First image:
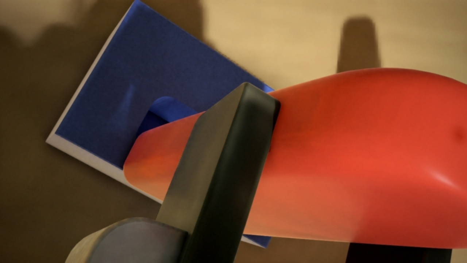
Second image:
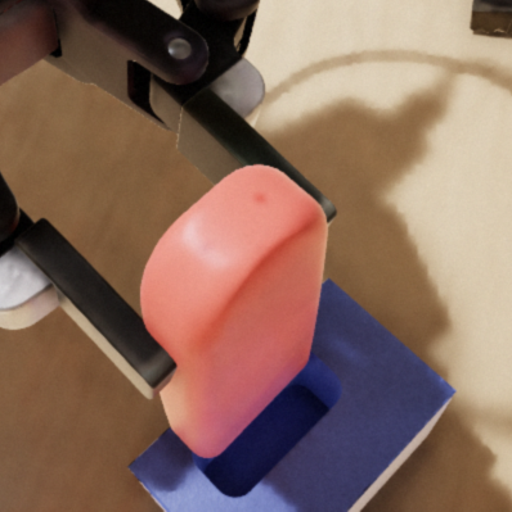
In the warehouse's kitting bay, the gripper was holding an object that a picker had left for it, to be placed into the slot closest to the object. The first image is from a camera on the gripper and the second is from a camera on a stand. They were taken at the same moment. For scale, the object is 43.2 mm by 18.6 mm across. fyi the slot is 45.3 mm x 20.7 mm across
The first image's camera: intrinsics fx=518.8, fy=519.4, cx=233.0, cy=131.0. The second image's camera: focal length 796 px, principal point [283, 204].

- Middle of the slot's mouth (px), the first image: [204, 151]
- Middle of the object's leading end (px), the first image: [189, 182]
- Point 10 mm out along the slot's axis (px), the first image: [214, 150]
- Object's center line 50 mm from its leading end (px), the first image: [266, 174]
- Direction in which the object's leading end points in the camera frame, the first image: [-0.43, 0.12, 0.89]
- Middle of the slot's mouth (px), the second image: [268, 419]
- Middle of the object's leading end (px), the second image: [240, 385]
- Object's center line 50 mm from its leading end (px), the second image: [239, 333]
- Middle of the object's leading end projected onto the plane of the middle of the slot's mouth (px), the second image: [241, 389]
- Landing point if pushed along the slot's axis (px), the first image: [186, 182]

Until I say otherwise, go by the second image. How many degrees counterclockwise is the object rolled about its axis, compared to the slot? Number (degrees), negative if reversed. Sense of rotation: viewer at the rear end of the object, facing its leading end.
1

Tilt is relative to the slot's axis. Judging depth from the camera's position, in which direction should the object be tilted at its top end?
Away from the camera's position

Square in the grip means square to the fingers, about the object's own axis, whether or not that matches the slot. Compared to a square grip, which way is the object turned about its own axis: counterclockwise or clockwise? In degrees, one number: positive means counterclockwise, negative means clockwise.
0

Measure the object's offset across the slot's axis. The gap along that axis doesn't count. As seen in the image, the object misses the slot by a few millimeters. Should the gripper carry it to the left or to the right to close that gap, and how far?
To the right, 6.6 mm

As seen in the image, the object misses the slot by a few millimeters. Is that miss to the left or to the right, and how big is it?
To the left, 6.6 mm

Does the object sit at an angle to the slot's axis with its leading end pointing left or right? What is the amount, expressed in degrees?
Left, 2 deg

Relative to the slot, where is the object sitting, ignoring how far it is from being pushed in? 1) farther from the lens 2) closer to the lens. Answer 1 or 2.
1

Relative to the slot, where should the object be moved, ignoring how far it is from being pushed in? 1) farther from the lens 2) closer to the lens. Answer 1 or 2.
2

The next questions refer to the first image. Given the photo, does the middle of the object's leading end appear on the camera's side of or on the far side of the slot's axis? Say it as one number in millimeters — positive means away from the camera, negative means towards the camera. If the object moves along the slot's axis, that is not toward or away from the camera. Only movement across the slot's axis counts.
-6.0
